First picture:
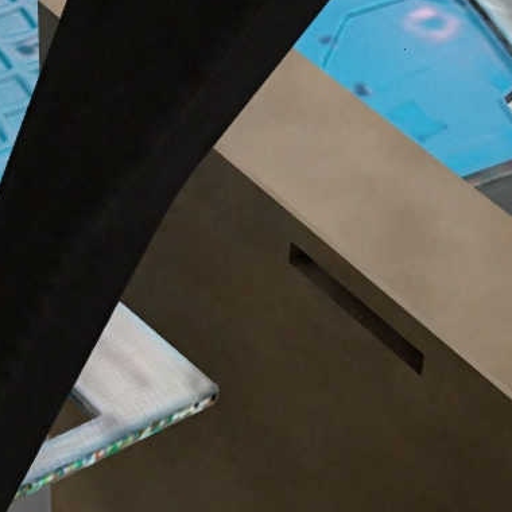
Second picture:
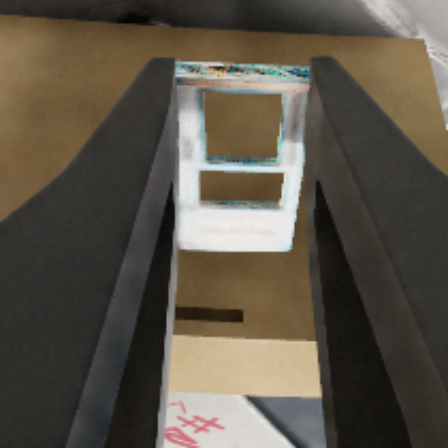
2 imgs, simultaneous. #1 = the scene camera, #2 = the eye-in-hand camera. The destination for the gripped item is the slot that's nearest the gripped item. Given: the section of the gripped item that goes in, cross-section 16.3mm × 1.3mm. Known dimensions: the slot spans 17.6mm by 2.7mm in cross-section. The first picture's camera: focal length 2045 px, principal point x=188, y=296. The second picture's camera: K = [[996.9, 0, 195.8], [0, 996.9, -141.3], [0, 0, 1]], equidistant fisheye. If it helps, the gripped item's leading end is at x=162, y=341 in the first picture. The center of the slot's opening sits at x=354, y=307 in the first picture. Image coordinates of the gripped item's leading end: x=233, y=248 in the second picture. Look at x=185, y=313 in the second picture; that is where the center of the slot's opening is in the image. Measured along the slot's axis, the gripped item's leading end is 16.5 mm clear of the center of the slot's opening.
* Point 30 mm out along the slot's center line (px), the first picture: x=78, y=463
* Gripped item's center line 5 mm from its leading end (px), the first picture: x=117, y=360
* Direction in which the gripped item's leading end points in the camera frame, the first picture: [0.76, -0.31, 0.57]
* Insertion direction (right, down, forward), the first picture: [0.78, -0.42, 0.46]
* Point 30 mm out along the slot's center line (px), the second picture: x=193, y=175
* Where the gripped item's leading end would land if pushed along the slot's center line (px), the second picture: x=226, y=319
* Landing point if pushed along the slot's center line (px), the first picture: x=308, y=261
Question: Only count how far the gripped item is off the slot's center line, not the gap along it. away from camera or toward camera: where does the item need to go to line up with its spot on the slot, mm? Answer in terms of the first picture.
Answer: toward camera, 3.1 mm
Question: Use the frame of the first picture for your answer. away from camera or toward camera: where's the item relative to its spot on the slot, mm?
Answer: away from camera, 3.1 mm
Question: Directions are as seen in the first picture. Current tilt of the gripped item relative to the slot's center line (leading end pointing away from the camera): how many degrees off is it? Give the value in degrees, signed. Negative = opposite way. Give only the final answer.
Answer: +8
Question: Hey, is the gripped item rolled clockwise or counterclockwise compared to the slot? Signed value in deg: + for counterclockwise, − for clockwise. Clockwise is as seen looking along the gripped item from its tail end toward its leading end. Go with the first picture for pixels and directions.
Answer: +1
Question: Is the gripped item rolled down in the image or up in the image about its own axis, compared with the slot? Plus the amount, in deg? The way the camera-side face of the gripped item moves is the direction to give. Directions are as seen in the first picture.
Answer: 1 degree up
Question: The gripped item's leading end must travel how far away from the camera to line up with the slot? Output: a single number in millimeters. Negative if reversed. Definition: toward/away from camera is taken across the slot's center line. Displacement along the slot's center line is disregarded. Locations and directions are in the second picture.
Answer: +0.5
